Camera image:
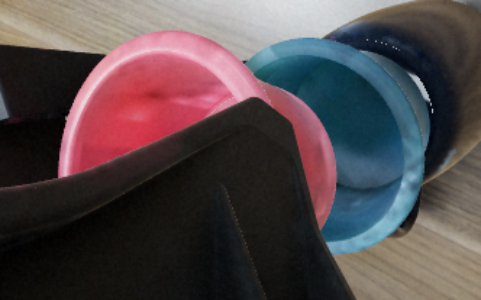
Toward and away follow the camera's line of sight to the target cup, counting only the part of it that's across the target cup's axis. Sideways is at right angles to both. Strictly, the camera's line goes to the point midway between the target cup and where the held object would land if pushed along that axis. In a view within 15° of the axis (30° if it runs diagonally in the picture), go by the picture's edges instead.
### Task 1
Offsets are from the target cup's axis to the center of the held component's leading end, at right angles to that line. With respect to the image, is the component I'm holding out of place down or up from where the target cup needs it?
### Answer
up

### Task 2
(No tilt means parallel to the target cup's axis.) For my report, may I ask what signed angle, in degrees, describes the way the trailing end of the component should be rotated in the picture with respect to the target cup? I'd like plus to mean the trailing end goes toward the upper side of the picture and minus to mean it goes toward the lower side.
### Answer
-13°

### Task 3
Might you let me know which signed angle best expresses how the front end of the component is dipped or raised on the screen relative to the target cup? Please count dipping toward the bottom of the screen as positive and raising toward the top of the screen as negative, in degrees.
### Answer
+13°

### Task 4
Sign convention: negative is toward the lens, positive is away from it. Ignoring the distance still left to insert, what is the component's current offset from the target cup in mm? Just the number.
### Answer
1.9

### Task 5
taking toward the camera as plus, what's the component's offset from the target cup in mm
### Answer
-1.9 mm

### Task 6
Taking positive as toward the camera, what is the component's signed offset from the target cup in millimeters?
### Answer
-1.9 mm
